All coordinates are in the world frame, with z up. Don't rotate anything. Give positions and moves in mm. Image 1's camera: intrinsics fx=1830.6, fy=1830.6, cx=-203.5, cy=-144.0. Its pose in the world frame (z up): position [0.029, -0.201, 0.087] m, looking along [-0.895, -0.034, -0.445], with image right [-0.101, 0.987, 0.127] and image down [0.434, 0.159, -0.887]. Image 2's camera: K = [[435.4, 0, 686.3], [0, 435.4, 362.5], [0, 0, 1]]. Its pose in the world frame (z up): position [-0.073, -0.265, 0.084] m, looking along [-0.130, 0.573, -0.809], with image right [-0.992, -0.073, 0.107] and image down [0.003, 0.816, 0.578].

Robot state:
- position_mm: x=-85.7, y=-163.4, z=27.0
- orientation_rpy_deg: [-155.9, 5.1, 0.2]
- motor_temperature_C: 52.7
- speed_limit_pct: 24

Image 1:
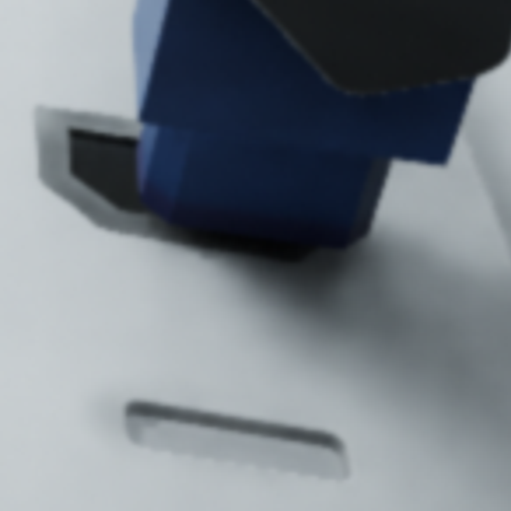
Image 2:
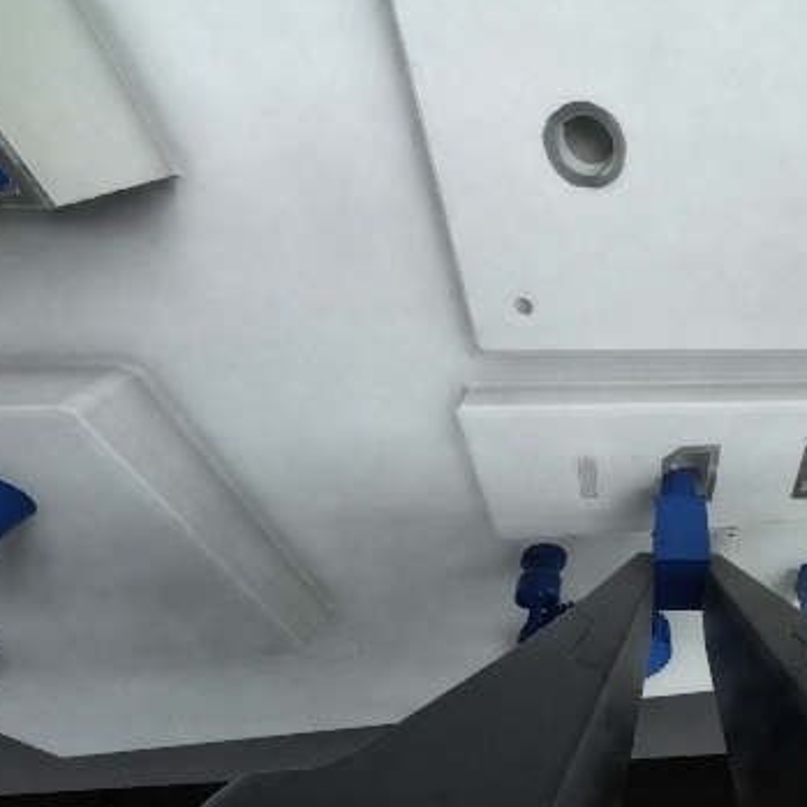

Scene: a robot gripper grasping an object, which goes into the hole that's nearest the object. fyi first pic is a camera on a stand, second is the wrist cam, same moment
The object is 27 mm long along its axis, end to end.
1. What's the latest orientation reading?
[-155.9, 5.1, 0.2]

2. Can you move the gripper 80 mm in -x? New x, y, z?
x=-165.7, y=-163.4, z=27.0
